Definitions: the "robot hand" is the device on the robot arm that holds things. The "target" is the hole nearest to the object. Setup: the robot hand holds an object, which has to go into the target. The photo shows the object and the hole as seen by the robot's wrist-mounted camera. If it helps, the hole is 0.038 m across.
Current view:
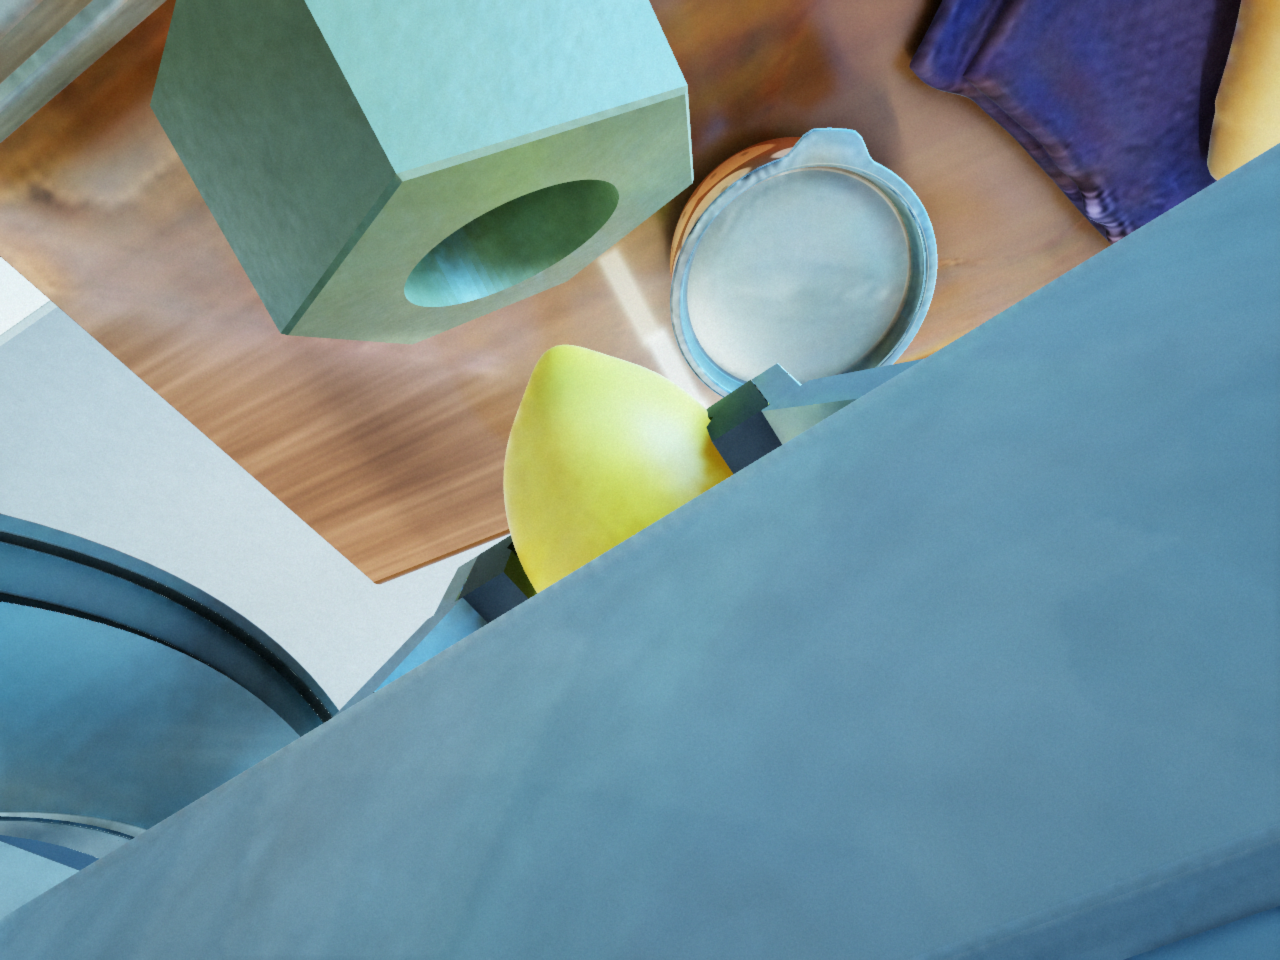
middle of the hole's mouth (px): [515, 250]
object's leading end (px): [552, 347]
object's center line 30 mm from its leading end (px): [631, 508]
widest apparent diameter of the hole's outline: 237 px
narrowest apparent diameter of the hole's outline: 78 px
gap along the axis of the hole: 17 mm
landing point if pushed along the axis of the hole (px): [504, 255]

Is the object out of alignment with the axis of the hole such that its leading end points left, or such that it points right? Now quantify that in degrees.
right, 1 deg

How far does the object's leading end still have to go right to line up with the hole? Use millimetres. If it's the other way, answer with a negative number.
2

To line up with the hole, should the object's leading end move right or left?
right

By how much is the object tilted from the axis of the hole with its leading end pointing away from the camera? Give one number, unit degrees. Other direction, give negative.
2

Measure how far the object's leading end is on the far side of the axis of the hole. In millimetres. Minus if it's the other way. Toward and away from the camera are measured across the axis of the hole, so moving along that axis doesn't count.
0

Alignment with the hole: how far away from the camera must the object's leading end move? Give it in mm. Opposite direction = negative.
0
